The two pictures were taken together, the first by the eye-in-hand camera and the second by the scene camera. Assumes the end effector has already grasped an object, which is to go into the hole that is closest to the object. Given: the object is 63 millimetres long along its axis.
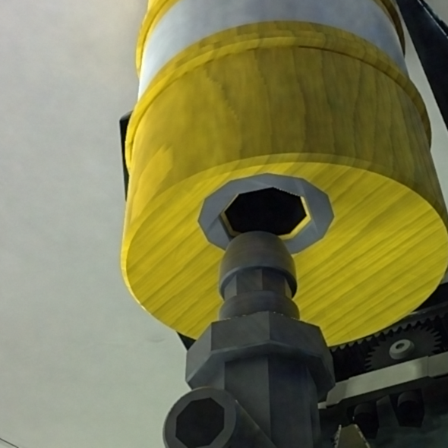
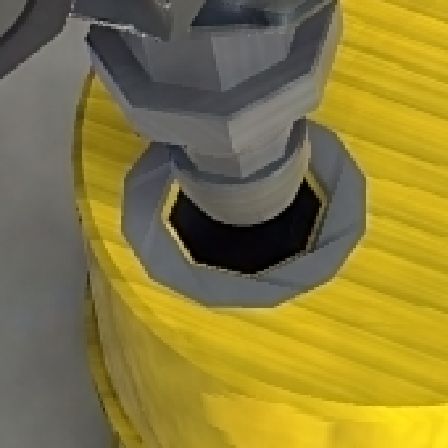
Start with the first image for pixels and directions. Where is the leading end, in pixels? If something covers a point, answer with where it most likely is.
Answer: [256, 249]
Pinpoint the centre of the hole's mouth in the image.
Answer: [265, 218]
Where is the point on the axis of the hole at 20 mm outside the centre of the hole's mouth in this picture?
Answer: [273, 325]
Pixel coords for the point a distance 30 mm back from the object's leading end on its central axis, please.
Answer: [262, 427]
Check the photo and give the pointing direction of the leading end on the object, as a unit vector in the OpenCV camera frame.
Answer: [-0.03, -0.67, 0.74]
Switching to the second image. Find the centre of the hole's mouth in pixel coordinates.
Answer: [243, 205]
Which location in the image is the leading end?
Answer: [246, 180]
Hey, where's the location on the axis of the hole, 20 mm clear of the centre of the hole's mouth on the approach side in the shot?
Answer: [232, 67]
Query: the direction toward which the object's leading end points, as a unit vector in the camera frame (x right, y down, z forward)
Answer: [0.11, 0.45, 0.88]
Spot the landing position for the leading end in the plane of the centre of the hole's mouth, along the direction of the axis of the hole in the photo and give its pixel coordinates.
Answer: [249, 221]
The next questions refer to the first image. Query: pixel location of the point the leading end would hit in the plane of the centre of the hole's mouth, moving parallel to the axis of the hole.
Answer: [254, 219]
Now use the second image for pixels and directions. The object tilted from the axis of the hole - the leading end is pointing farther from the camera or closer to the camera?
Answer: farther
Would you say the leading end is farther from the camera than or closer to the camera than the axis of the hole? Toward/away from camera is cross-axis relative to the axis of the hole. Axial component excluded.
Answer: closer
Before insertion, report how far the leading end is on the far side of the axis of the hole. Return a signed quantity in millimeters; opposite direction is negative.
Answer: -1.8
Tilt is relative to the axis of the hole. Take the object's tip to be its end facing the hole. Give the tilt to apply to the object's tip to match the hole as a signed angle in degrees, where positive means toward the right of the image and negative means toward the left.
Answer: -4.1°
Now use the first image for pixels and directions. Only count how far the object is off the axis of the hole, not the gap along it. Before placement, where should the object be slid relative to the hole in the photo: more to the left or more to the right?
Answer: It should be slid more to the right.
